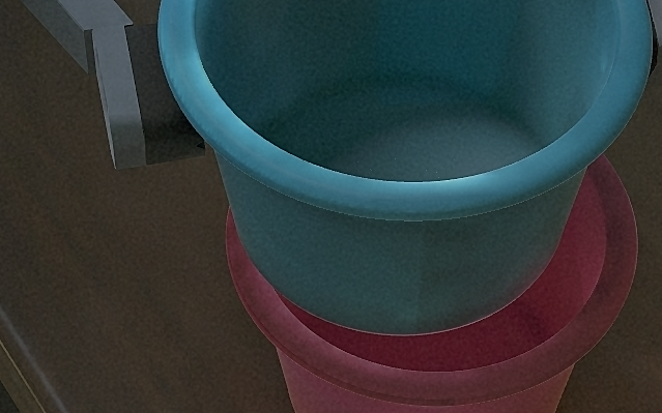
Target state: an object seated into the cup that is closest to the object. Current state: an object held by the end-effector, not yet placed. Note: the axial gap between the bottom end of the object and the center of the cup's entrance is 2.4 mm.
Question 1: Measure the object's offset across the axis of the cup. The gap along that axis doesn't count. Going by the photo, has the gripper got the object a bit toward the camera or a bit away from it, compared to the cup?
A bit away from the camera, 2.6 mm.
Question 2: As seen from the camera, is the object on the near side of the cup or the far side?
far
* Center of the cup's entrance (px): x=432, y=225
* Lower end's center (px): x=399, y=203
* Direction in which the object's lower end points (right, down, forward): [-0.06, 0.57, 0.82]
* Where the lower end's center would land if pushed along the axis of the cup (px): x=399, y=211
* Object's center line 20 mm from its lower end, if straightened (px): x=402, y=126
